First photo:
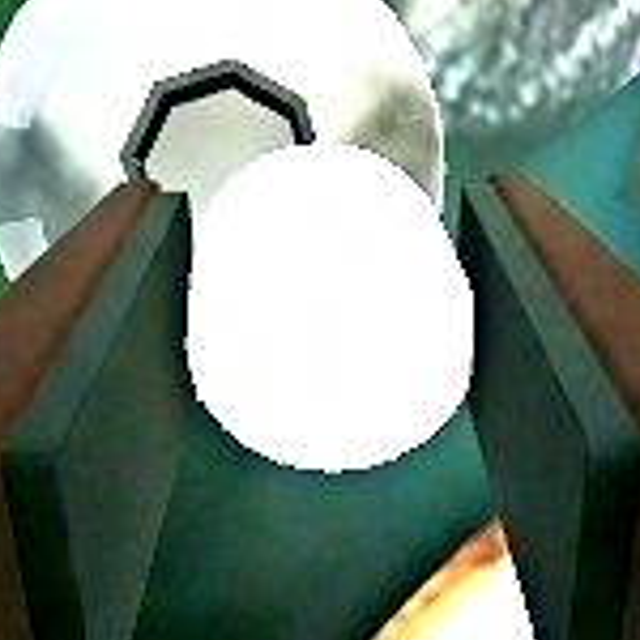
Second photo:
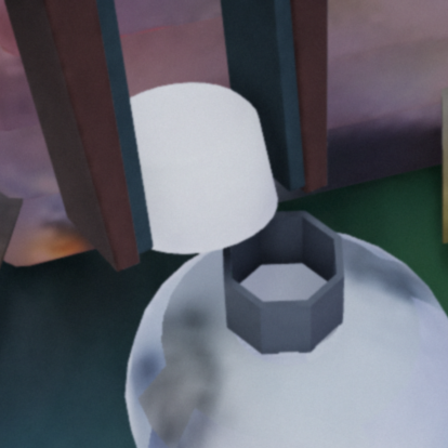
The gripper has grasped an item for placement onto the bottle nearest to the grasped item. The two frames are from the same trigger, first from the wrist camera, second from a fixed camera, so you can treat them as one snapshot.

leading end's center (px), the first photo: (321, 274)
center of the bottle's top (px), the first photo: (223, 167)
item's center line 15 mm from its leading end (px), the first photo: (323, 330)
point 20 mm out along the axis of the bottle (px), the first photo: (220, 155)
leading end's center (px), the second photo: (200, 209)
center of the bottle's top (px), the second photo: (283, 257)
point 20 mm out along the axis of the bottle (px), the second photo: (282, 187)
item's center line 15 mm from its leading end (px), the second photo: (187, 137)
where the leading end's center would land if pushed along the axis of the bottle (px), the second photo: (202, 237)
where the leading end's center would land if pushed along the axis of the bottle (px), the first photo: (316, 271)

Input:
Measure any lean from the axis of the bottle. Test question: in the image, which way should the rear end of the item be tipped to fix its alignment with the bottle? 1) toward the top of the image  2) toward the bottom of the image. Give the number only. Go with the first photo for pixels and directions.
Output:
1

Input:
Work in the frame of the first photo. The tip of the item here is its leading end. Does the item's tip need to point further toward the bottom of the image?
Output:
Yes

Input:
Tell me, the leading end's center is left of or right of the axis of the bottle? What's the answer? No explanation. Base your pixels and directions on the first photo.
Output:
right

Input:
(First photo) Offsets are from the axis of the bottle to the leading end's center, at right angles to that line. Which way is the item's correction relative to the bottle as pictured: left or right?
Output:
Left

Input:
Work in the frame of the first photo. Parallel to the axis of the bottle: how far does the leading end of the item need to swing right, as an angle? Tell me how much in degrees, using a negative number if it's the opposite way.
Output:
-4

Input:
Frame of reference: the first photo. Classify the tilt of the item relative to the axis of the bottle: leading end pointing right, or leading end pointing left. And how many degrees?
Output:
right, 4 degrees

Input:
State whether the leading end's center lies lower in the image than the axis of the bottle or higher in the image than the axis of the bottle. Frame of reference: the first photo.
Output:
lower

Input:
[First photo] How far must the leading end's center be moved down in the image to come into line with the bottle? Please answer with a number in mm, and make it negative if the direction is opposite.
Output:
-11.6
